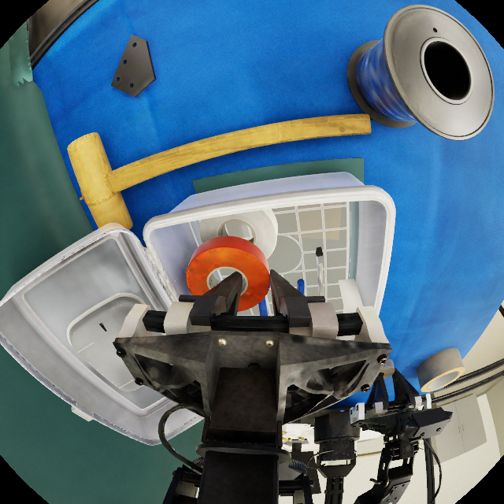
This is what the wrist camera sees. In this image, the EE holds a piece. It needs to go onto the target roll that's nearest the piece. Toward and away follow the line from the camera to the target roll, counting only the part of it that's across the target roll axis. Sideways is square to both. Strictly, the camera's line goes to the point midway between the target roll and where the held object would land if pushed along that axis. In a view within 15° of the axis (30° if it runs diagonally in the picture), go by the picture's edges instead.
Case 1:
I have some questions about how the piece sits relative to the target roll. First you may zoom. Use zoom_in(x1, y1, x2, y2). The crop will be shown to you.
zoom_in(120, 160, 330, 370)
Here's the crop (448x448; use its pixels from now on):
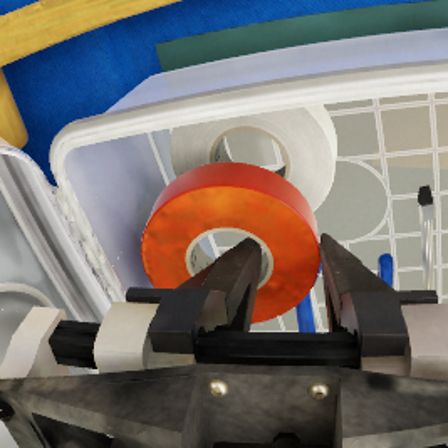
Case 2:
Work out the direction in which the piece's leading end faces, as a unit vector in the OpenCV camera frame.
[0.00, -0.52, 0.85]
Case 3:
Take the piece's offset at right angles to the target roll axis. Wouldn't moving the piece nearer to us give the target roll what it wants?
Yes
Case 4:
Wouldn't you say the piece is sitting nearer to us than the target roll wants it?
No
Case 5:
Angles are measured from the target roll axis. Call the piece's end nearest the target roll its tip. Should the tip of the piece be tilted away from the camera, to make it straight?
No
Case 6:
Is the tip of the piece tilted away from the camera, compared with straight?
Yes
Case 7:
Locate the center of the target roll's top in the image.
x=249, y=163
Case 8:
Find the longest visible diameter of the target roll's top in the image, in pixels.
170 px
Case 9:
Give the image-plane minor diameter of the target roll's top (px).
143 px
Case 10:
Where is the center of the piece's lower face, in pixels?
x=232, y=236
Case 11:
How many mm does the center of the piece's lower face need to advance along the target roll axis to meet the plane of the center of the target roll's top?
17.7 mm
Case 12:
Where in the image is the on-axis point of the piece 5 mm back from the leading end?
x=232, y=243
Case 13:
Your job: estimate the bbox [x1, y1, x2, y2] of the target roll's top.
[169, 84, 335, 230]
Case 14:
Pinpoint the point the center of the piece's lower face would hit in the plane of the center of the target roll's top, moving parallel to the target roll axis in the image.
x=241, y=212
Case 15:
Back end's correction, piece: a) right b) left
b
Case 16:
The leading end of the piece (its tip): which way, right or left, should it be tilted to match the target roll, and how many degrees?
Right, 8°
